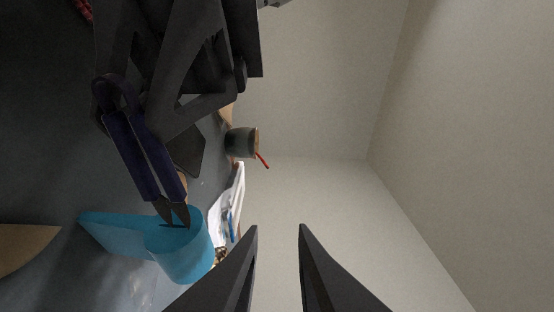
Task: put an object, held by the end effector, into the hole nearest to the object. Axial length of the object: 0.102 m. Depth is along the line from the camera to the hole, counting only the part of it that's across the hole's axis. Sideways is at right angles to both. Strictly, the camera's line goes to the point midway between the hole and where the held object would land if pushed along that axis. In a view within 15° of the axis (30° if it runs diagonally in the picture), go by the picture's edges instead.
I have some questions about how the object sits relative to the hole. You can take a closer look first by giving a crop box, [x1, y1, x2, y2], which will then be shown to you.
[120, 140, 240, 260]
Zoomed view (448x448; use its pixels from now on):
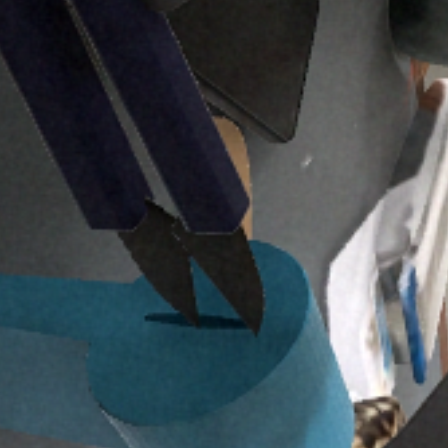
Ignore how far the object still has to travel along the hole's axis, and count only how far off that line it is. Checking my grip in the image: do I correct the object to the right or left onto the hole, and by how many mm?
Left, 3 mm
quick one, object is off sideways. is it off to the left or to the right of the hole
to the right
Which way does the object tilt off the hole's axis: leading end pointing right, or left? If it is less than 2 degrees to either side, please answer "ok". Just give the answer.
ok
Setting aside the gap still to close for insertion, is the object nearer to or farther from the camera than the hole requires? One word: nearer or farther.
nearer
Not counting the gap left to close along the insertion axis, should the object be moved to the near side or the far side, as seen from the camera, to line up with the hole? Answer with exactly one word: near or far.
far
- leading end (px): (228, 333)
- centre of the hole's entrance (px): (202, 321)
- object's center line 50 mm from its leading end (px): (132, 134)
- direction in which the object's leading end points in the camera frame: [-0.02, 0.80, 0.60]
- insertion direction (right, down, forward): [-0.01, 0.79, 0.61]
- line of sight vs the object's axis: 39 degrees
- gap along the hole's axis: 3 mm
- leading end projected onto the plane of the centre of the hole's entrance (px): (233, 342)
